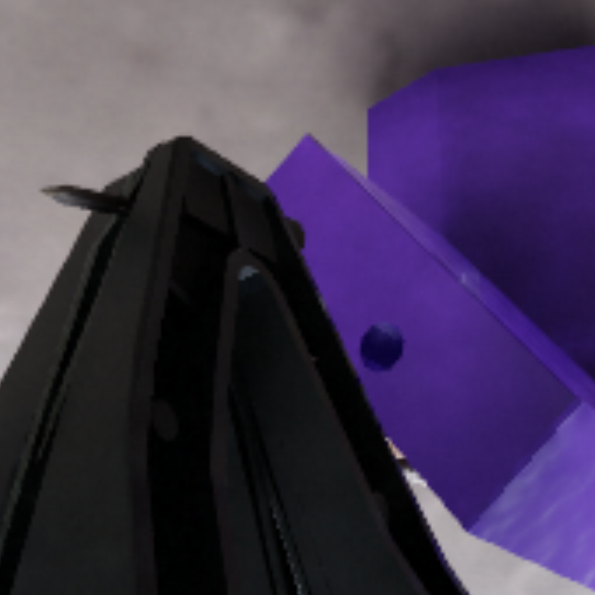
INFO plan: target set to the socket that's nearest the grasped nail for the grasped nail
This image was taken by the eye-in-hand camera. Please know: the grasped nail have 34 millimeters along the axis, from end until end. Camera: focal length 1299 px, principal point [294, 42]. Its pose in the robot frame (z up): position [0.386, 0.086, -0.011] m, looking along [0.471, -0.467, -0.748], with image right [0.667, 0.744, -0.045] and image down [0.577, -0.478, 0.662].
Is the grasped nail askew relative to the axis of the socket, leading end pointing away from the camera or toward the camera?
away

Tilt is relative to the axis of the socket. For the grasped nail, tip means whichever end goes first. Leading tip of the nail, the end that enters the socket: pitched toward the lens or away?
Away
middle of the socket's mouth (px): [381, 346]
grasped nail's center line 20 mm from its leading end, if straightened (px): [157, 153]

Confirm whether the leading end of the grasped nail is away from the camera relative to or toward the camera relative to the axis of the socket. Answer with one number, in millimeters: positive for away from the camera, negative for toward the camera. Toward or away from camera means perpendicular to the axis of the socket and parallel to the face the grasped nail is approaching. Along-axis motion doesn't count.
-6.0

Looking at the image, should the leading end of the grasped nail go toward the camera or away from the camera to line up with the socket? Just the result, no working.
away

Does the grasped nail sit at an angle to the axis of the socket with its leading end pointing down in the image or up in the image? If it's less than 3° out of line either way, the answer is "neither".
up

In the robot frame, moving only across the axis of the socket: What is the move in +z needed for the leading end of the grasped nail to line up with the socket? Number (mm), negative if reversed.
-1.2
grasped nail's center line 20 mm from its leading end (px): [156, 213]

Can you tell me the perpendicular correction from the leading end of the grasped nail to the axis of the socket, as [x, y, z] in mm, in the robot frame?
[-1.3, -7.1, -1.2]

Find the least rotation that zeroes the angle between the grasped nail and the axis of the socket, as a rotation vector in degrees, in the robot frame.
[-3, -15, -2]

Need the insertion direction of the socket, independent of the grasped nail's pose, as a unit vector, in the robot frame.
[0.96, -0.14, -0.23]
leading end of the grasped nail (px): [287, 239]

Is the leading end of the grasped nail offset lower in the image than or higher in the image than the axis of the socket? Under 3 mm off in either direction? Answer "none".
higher

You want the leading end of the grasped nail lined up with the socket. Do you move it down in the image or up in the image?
down
